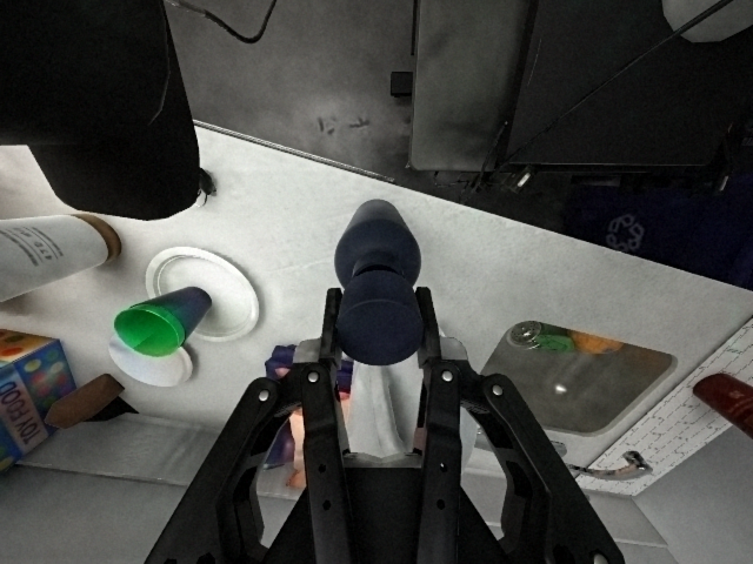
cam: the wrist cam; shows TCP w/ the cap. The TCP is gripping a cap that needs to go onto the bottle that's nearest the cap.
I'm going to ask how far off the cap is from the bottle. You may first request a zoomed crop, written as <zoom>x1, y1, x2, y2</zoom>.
<zoom>290, 200, 430, 340</zoom>
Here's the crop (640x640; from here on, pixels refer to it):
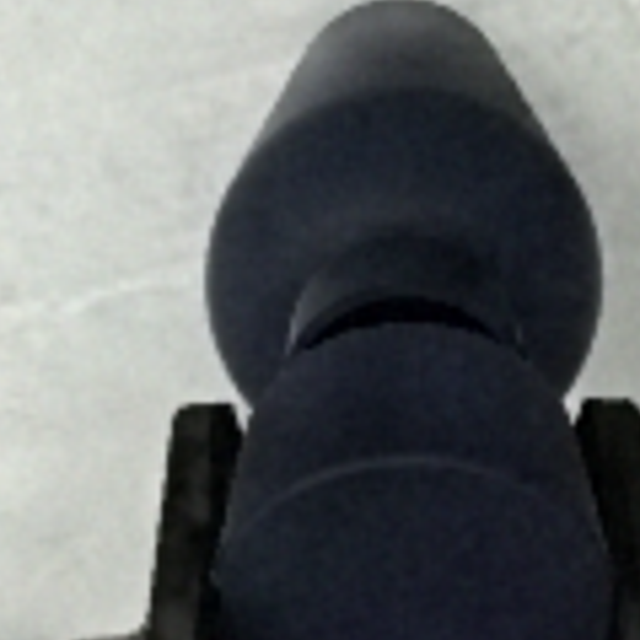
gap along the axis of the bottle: 17.9 mm
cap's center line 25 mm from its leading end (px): (411, 605)
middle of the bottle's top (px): (405, 404)
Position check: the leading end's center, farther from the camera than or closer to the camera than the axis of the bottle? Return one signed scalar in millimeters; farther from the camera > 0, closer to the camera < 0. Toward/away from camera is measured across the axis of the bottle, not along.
0.1
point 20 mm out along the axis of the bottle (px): (407, 475)
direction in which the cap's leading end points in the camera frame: [0.00, -0.50, 0.87]
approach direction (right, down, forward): [0.00, -0.42, 0.91]
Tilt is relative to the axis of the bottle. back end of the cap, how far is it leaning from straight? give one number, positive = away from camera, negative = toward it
+5°
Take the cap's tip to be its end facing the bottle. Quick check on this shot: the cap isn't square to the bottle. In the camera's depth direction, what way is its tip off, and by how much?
Toward the camera, 5°
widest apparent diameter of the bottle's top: 260 px
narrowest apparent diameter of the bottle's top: 230 px
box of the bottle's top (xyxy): [276, 281, 536, 515]
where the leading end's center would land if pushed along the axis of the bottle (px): (408, 405)
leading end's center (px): (409, 468)
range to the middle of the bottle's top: 14.9 cm
